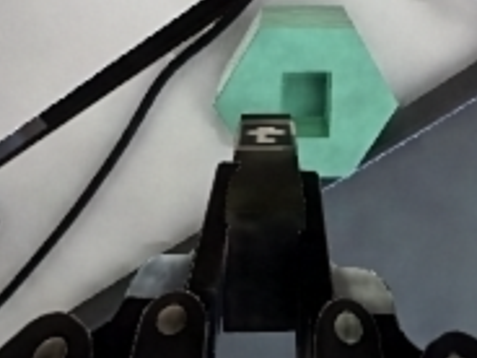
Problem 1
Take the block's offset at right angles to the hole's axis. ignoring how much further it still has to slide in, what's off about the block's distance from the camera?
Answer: it's too close

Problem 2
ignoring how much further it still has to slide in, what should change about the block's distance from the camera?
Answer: make it farther

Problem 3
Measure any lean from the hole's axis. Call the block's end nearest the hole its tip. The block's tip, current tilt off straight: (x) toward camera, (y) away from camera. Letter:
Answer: y

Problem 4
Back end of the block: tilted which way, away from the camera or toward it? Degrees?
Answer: Toward the camera, 6°

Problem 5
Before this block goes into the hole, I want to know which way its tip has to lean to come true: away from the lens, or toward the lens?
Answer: Toward the lens

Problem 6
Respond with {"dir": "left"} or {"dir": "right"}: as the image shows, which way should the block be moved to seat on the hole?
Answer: {"dir": "right"}

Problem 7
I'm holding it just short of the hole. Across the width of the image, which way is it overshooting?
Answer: To the left.

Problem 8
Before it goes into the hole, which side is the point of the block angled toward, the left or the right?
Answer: It's angled toward the left.

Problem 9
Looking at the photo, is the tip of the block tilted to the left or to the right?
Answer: To the left.

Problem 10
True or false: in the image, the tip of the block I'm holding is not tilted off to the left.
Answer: False
